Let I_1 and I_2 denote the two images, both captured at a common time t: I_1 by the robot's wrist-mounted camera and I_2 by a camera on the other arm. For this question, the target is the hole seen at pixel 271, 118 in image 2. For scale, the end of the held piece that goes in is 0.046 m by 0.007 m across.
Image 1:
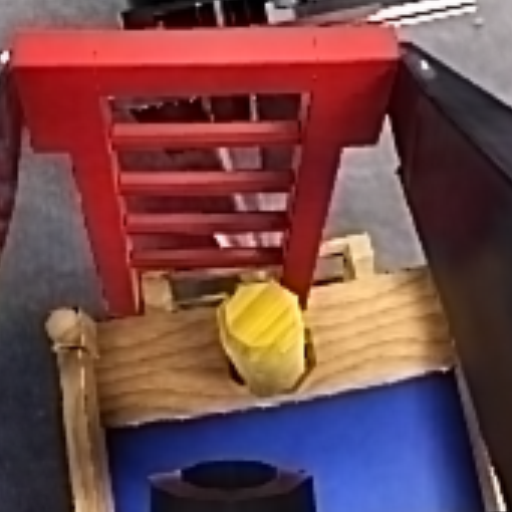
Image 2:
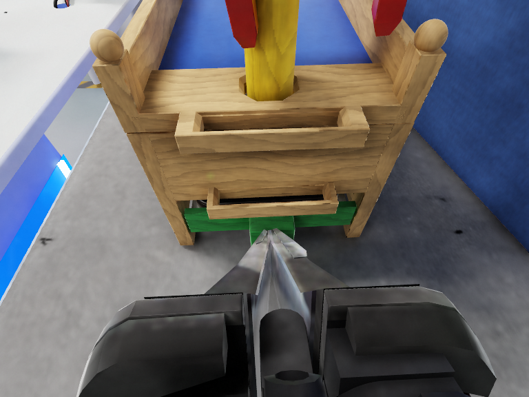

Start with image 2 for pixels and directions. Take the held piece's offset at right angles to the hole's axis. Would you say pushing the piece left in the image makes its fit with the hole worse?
No
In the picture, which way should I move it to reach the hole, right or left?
left
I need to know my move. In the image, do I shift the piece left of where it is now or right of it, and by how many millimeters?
Left of it, 11.4 mm
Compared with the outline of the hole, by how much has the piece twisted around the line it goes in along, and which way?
Clockwise, 6°.
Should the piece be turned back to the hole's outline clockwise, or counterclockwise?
counterclockwise
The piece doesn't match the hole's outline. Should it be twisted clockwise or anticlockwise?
anticlockwise
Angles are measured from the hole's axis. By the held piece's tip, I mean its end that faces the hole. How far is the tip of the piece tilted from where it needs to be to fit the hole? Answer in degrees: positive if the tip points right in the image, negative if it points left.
+6°
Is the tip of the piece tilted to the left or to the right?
The tip is tilted to the right.
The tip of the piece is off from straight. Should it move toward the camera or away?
toward
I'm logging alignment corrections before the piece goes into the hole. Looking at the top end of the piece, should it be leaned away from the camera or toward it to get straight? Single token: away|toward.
away
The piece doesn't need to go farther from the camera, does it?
No, it doesn't.
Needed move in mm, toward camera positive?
12.1 mm
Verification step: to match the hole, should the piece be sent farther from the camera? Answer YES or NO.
NO
